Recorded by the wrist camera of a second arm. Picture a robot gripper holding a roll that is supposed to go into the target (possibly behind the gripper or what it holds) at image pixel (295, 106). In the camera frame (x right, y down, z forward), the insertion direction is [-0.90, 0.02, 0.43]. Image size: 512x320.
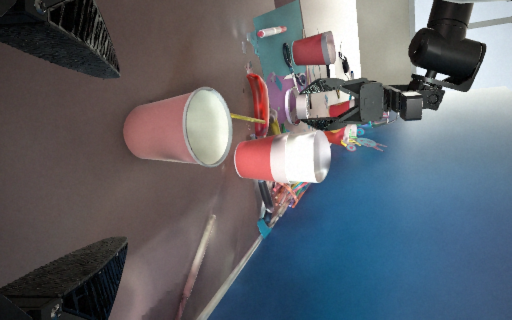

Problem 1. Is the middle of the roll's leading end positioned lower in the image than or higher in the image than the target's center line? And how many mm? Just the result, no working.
lower, 2 mm

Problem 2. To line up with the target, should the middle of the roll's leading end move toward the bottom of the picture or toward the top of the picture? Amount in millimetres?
up, 2 mm

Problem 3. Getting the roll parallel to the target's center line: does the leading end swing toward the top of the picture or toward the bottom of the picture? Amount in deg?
down, 2°

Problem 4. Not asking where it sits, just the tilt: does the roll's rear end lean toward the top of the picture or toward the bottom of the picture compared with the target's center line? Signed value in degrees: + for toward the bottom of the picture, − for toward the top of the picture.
2

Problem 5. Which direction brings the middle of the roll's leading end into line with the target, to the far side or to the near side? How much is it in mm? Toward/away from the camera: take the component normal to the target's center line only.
Unclear from this view: somewhere between 17 mm to the near side and 11 mm to the far side. I'd look again from closer, or from another side.

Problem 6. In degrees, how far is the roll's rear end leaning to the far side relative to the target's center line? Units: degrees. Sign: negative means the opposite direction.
11
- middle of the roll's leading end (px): [297, 107]
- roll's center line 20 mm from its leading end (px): [306, 106]
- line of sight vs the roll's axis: 83°
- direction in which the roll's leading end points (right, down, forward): [-0.97, 0.02, 0.25]
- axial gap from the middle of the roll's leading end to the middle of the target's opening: 6 mm
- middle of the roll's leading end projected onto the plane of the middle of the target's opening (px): [295, 107]
